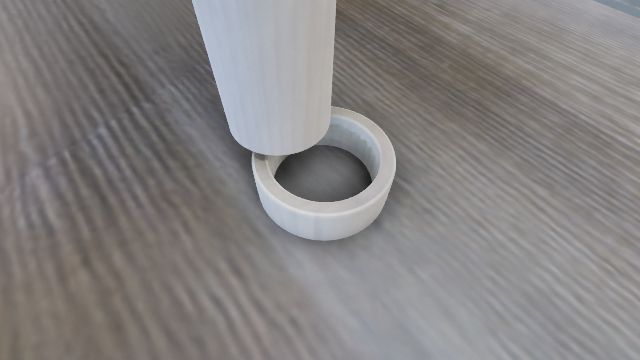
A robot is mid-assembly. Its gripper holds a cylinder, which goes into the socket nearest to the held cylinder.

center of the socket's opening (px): (323, 152)
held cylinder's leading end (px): (280, 118)
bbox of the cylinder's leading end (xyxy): [229, 87, 330, 155]
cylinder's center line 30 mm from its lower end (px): (268, 15)
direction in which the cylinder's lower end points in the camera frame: [-0.02, 0.60, 0.80]
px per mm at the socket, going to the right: 3.4
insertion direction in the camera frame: [-0.02, 0.58, 0.81]
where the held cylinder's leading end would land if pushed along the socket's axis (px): (281, 127)
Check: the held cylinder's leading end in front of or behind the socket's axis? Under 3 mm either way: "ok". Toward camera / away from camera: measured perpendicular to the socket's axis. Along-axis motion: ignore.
behind
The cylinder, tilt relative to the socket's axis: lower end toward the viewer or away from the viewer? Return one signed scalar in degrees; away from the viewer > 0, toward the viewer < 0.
-2
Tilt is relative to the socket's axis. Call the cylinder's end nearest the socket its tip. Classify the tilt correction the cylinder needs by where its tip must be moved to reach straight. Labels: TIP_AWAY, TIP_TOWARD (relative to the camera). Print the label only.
TIP_AWAY
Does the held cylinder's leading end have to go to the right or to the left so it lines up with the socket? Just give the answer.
right
